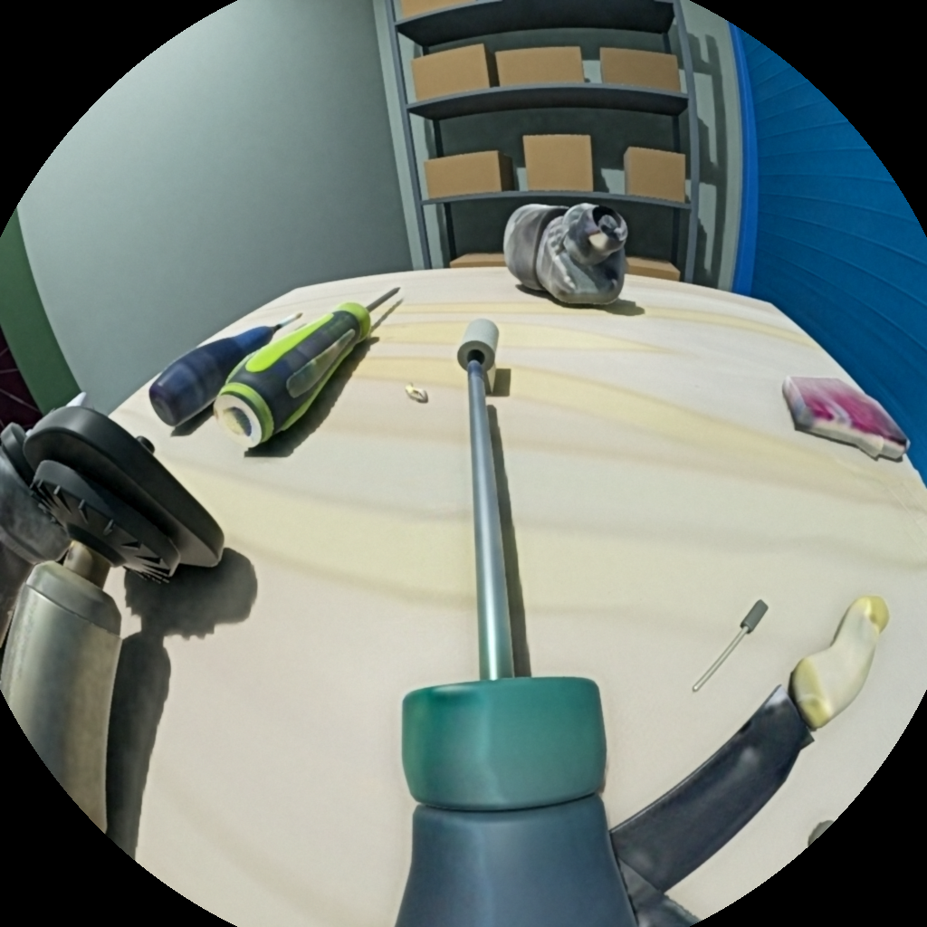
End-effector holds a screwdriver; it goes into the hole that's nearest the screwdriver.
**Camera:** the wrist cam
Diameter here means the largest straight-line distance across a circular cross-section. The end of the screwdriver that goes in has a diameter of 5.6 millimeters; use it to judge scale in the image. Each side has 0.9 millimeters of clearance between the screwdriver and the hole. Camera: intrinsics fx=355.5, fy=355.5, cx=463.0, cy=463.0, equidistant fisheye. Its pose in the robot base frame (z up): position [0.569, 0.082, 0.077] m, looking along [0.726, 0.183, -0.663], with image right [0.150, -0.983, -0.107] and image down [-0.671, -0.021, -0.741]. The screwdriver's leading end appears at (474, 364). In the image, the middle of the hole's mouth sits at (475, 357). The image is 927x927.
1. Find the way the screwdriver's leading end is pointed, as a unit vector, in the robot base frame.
[0.99, 0.16, 0.00]

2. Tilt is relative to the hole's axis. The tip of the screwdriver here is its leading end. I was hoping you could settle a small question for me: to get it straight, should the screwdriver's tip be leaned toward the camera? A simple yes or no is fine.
Yes

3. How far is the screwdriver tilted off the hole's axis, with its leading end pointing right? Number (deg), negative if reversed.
-8.9

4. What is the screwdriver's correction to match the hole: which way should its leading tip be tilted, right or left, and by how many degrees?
Right, 8.9 degrees
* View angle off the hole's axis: 26.4°
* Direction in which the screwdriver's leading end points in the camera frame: [-0.01, -0.67, 0.74]
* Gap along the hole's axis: 6 mm
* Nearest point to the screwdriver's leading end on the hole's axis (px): (473, 364)
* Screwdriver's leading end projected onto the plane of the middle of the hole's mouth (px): (475, 357)
